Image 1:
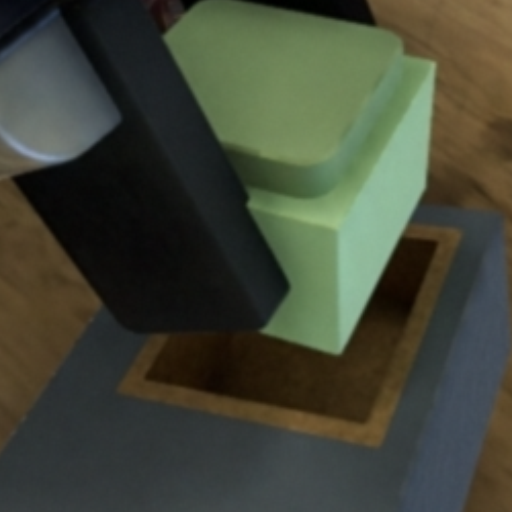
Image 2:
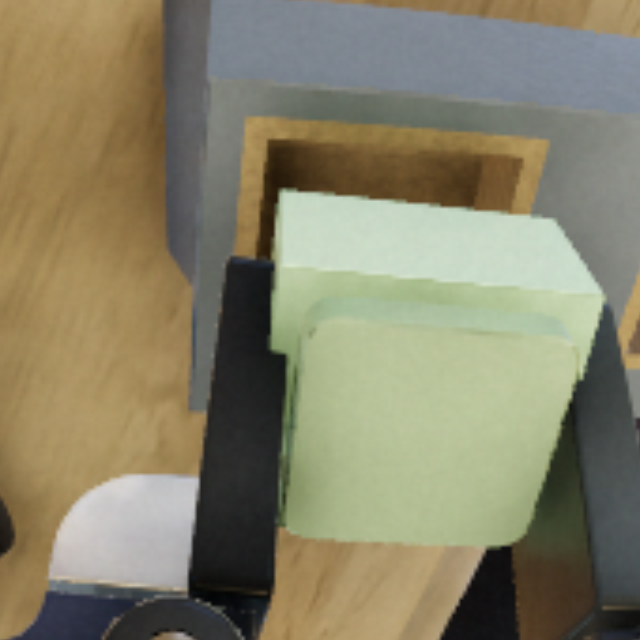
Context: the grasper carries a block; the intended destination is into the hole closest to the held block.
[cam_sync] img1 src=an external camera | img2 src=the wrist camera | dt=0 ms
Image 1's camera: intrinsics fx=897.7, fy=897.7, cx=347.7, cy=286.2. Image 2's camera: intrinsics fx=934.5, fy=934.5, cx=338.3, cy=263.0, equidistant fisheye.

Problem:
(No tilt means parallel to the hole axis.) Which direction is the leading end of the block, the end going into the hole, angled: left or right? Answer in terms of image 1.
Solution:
left
